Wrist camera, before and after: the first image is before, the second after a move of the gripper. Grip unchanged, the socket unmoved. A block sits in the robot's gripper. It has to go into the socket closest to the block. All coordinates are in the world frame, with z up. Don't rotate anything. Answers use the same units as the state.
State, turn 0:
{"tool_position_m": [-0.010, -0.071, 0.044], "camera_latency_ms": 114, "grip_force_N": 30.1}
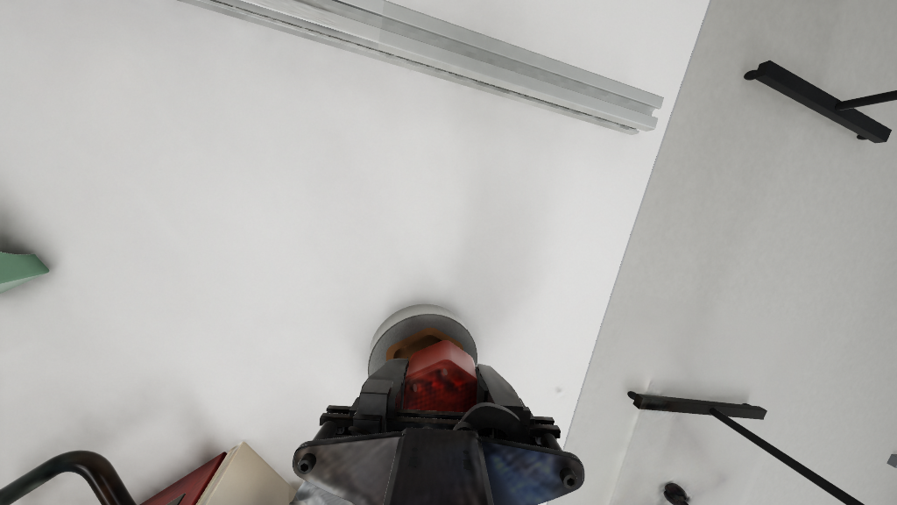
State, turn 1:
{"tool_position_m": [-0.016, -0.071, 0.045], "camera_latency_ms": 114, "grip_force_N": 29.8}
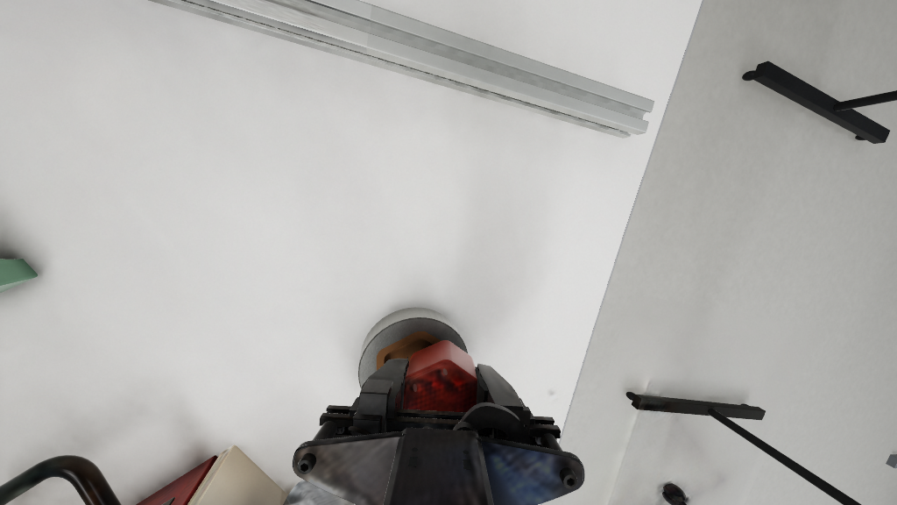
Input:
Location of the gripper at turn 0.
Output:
[-0.010, -0.071, 0.044]
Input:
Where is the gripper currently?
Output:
[-0.016, -0.071, 0.045]
